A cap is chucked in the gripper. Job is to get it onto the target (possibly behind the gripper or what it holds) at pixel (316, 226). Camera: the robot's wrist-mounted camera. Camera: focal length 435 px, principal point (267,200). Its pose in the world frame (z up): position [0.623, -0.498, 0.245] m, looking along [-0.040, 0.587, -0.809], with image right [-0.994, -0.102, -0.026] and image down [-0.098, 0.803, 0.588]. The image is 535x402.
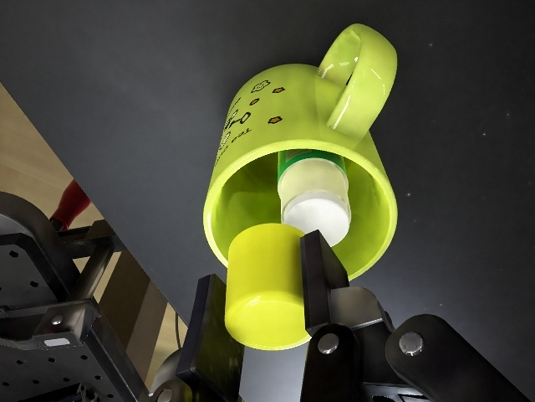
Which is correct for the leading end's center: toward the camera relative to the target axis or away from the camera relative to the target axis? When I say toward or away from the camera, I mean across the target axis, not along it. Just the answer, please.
Away
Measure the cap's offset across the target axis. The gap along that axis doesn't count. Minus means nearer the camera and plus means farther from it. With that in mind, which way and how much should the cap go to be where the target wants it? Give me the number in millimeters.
-1 mm
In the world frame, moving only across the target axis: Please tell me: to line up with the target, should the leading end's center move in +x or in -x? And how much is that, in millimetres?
-x, 16 mm
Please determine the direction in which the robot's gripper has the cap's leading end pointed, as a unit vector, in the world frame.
[0.05, -0.08, -1.00]
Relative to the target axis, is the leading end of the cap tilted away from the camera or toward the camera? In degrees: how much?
Toward, 5 degrees
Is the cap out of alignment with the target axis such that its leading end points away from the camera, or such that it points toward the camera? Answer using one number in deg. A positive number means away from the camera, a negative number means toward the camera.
-5
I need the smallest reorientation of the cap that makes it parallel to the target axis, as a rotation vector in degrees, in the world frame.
[5, 3, 0]
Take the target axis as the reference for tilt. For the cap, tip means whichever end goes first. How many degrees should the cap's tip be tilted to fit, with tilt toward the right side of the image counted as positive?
2°
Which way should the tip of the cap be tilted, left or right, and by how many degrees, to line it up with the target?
Right, 2 degrees
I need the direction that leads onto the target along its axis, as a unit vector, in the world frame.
[0.00, 0.00, -1.00]
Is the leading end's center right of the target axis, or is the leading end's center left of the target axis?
Left
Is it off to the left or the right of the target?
left
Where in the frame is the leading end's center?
(271,253)
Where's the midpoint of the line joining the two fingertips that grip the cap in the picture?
(272,274)
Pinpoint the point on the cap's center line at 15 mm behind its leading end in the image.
(272,287)
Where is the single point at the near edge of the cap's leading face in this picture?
(269,222)
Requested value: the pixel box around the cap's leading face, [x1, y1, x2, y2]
[228, 222, 314, 281]
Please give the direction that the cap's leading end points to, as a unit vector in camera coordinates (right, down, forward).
[-0.02, -0.66, 0.75]
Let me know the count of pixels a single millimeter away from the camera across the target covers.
2.1
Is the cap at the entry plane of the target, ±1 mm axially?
No
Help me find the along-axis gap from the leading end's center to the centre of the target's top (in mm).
13 mm
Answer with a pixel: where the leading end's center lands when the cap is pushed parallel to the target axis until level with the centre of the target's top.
(272,230)
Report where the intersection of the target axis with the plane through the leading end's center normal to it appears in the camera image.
(319,249)
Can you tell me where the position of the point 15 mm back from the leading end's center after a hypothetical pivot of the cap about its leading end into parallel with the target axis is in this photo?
(270,285)
